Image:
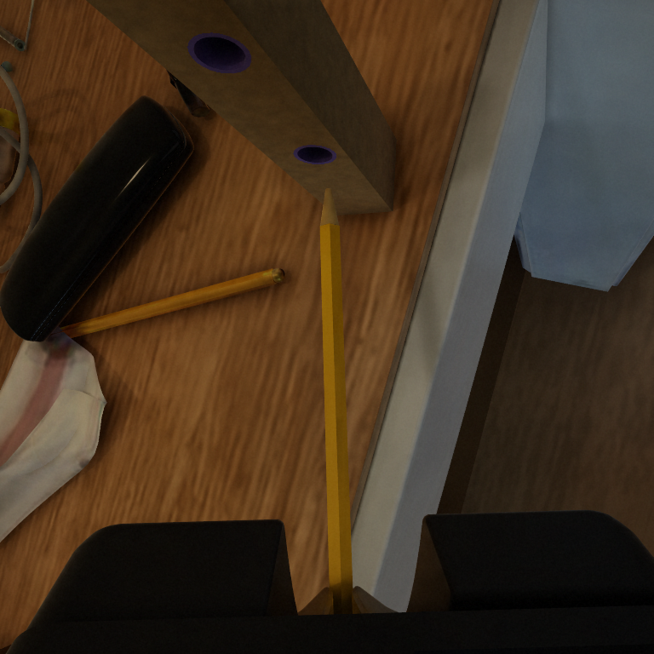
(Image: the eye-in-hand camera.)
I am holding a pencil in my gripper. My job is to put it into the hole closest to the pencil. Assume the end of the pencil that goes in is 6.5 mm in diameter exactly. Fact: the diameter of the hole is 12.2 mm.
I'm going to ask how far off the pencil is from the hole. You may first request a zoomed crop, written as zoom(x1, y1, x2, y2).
zoom(230, 110, 380, 260)
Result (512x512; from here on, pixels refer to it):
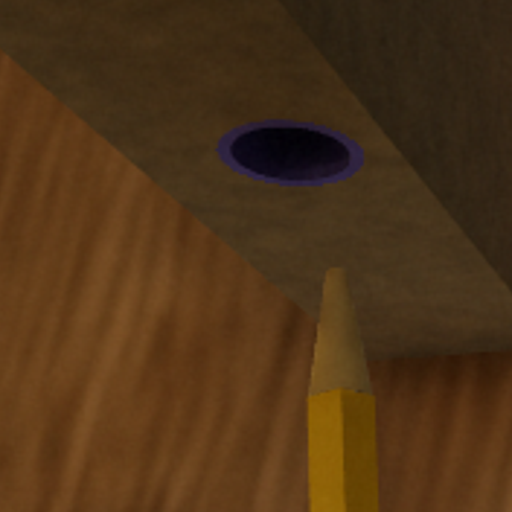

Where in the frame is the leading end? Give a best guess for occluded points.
(336, 271)

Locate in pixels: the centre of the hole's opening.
(290, 154)

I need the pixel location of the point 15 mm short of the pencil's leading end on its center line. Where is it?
(340, 407)

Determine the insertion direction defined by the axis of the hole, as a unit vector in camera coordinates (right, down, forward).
[0.06, -0.99, 0.09]

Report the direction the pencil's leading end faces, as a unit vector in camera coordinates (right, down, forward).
[-0.03, -0.97, 0.24]

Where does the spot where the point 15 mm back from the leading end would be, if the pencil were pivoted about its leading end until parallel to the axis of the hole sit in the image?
(327, 415)

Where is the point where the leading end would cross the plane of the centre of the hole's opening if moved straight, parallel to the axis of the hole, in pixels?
(343, 162)

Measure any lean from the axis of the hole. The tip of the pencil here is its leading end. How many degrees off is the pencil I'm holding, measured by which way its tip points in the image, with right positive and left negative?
-5°

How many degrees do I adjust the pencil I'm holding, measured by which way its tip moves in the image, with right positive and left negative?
5°

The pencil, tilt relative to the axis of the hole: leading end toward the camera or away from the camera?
away

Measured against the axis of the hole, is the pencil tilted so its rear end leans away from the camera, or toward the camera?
toward

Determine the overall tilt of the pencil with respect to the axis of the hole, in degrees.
10
